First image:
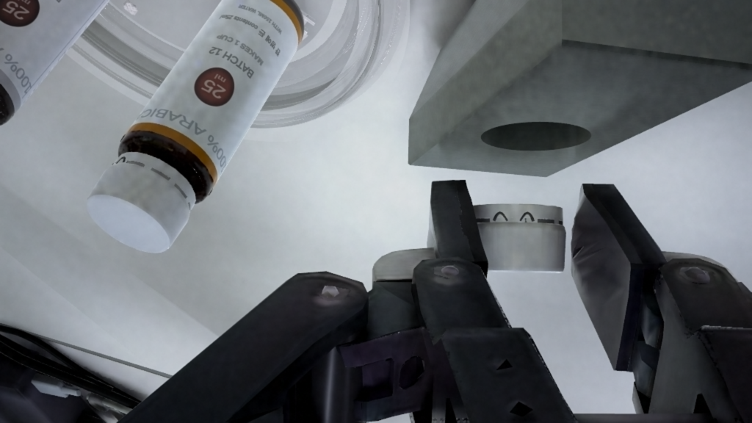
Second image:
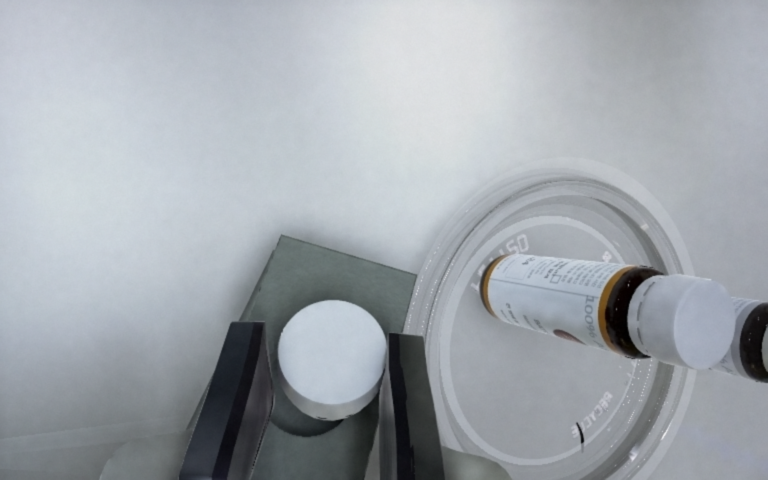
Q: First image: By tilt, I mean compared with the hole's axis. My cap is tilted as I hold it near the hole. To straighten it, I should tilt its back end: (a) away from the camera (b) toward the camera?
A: b
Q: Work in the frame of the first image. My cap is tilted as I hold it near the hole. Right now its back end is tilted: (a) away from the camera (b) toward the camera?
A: a
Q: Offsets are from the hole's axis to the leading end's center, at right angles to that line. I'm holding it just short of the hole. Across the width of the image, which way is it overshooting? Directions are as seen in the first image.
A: To the left.
